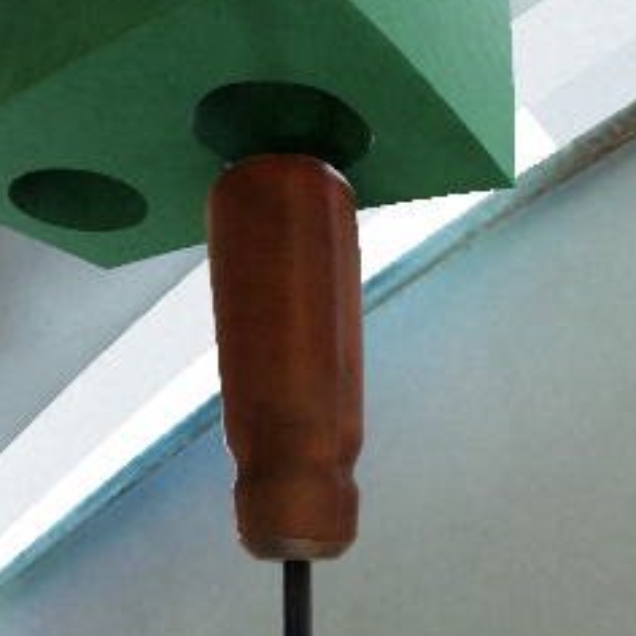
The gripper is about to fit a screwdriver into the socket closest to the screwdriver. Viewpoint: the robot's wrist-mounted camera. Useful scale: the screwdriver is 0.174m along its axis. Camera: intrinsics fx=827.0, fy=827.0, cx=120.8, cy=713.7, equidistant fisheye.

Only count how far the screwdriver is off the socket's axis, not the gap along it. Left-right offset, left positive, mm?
-0.9 mm
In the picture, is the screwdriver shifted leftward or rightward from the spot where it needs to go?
It's shifted rightward.
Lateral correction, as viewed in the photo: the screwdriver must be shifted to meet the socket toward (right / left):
Left
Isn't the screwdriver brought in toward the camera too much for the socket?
No
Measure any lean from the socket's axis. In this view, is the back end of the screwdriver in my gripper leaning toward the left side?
No
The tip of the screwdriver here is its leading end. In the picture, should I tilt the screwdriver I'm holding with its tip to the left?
No
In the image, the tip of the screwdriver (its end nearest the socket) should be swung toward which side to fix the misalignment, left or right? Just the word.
right
